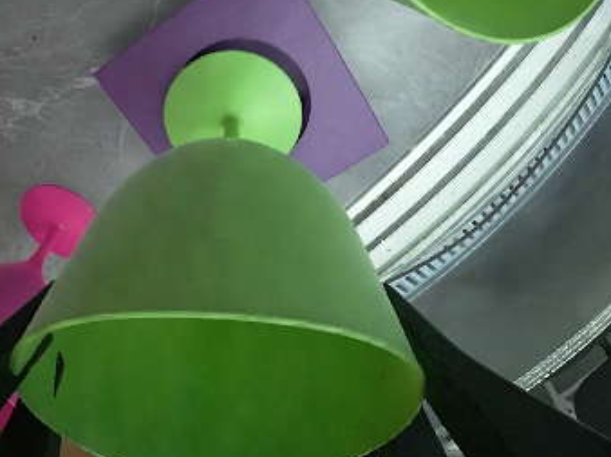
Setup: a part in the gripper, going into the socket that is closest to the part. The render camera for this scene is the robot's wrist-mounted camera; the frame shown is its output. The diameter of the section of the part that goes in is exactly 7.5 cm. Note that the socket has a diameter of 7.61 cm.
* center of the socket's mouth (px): (241, 107)
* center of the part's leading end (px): (232, 117)
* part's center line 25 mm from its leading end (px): (231, 137)
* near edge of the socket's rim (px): (246, 38)
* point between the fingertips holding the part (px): (219, 306)
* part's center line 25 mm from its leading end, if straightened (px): (230, 137)
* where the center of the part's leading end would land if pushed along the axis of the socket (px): (232, 116)
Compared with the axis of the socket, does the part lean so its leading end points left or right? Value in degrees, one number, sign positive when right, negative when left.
-1
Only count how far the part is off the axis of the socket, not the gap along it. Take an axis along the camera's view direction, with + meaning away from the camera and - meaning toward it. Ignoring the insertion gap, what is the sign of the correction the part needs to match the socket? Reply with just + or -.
-
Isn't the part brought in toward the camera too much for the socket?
No
